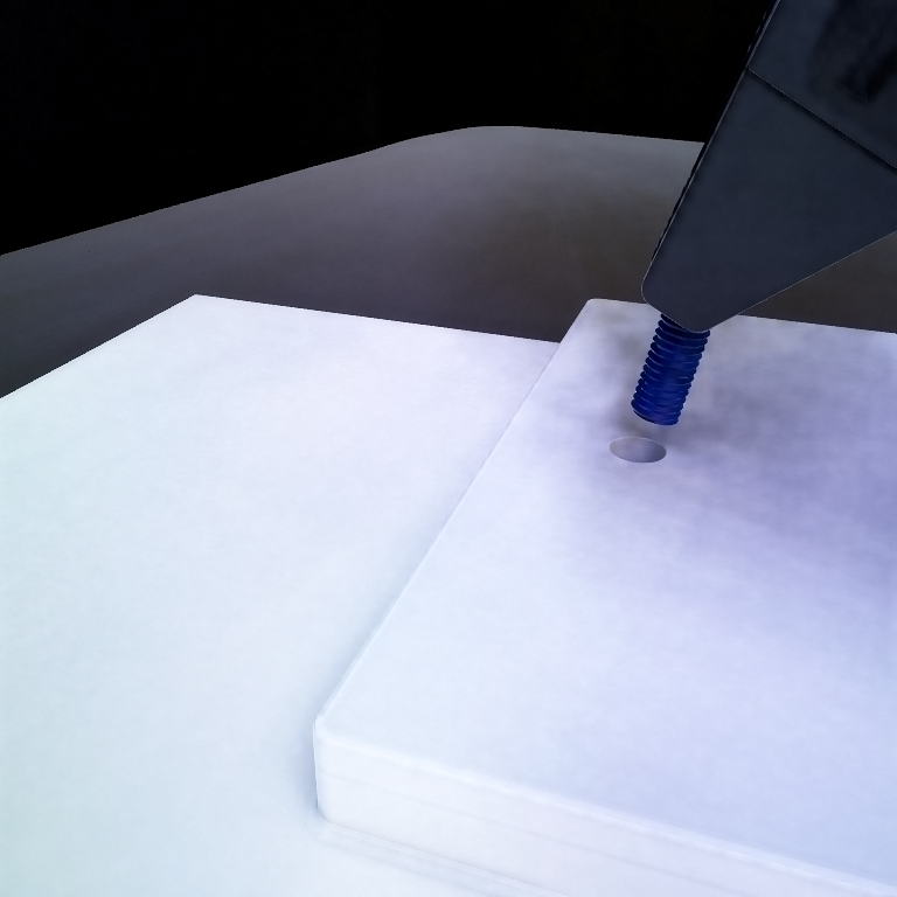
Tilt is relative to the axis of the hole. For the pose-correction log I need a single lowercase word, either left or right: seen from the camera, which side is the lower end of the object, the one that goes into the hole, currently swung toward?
left

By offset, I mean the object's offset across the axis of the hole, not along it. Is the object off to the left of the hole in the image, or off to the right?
It's off to the right.

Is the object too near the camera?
No

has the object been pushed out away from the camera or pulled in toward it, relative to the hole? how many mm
pushed out away from the camera, 2.2 mm

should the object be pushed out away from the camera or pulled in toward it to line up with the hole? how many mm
pulled in toward the camera, 2.2 mm
